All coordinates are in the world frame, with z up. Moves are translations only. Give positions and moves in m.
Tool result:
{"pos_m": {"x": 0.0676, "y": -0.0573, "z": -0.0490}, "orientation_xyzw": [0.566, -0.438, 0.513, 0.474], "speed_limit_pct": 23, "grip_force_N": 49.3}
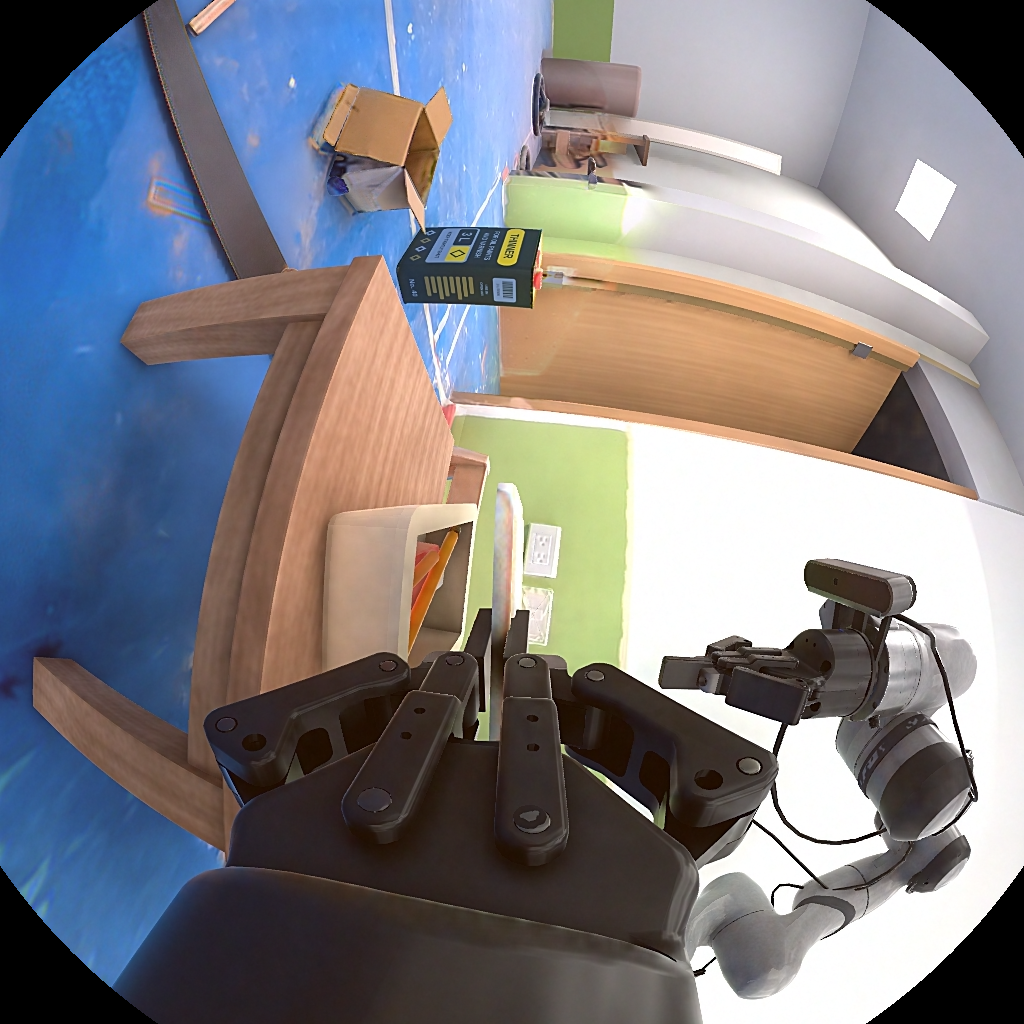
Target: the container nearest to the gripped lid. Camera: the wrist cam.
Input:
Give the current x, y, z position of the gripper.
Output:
{"x": 0.0676, "y": -0.0573, "z": -0.0490}
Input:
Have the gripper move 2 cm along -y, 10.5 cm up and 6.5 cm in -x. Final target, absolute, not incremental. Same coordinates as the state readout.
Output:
{"x": 0.0026, "y": -0.0773, "z": 0.0560}
